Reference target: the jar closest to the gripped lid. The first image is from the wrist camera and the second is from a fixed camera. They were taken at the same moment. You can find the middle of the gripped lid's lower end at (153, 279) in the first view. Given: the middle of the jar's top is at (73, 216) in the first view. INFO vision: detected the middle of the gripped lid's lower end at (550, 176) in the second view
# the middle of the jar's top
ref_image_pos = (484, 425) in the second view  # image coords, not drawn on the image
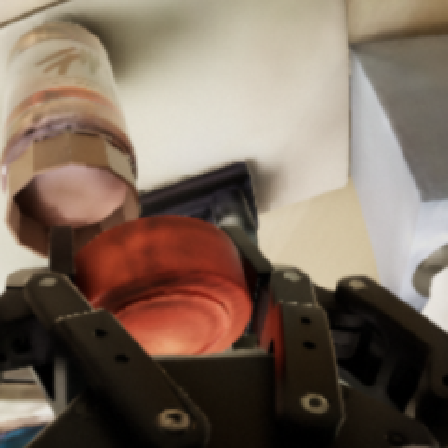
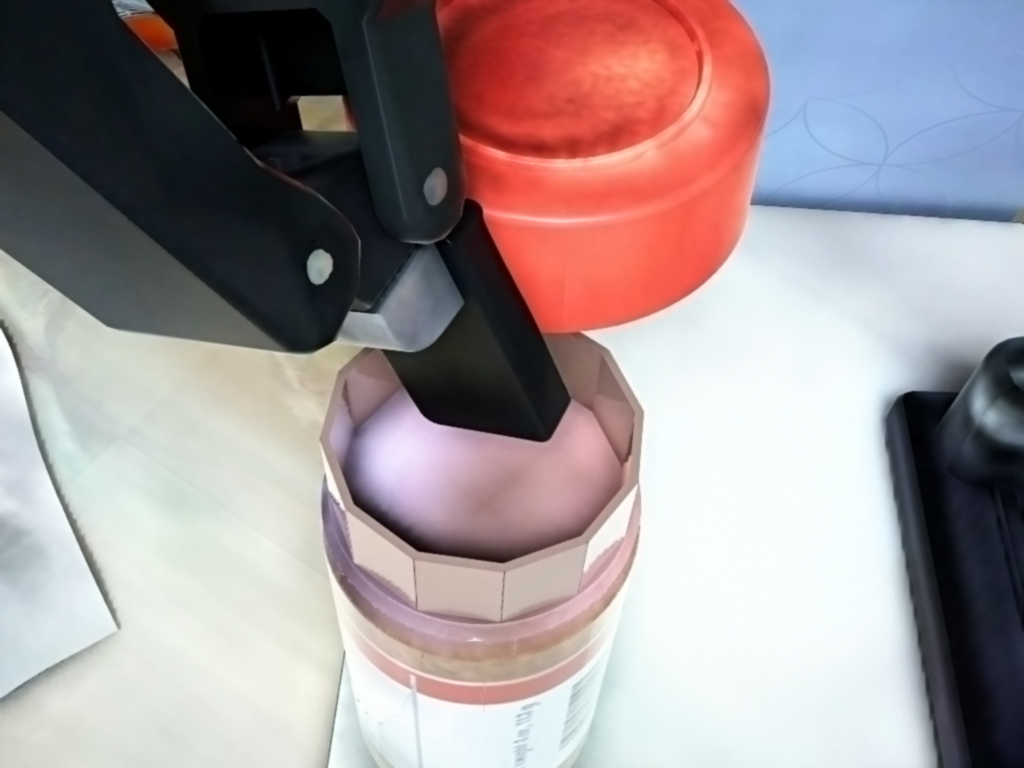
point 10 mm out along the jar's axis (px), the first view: (75, 237)
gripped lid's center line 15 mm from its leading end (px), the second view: (554, 92)
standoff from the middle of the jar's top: 30.8 mm
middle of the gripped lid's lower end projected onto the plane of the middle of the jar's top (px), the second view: (538, 316)
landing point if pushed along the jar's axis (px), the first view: (137, 210)
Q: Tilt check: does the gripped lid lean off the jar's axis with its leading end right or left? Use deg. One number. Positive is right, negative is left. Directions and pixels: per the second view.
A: 2
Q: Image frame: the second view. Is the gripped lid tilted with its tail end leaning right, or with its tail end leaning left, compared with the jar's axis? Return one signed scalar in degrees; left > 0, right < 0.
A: 2
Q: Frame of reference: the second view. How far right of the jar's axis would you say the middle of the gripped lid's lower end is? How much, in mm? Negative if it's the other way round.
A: 7.4
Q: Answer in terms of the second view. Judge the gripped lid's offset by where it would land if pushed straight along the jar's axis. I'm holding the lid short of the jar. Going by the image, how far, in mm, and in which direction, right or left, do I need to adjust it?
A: 7.4 mm, left
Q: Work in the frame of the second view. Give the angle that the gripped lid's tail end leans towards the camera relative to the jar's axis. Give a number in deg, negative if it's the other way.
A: 1
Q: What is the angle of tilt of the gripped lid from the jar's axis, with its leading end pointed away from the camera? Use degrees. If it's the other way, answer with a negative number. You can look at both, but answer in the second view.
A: 1
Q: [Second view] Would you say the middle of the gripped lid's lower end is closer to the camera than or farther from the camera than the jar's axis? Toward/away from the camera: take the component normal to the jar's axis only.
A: farther
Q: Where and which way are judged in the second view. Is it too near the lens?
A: No
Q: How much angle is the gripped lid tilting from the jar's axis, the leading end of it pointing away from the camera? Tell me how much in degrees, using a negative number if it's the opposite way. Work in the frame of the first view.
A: 2
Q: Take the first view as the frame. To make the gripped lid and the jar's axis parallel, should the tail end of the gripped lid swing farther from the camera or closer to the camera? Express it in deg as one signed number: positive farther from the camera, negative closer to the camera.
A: 2
